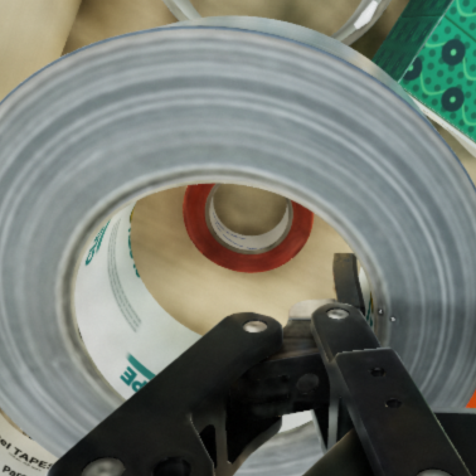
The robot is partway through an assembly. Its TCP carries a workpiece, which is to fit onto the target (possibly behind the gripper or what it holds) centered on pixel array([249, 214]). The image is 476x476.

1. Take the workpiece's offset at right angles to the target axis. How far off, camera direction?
4 mm too close to the camera.

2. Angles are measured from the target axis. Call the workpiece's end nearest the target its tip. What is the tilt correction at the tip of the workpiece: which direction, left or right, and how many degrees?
Left, 4°

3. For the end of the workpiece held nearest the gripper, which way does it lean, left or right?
left

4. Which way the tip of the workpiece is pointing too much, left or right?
It points too much to the right.

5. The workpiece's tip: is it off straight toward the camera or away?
Toward, by 3°.
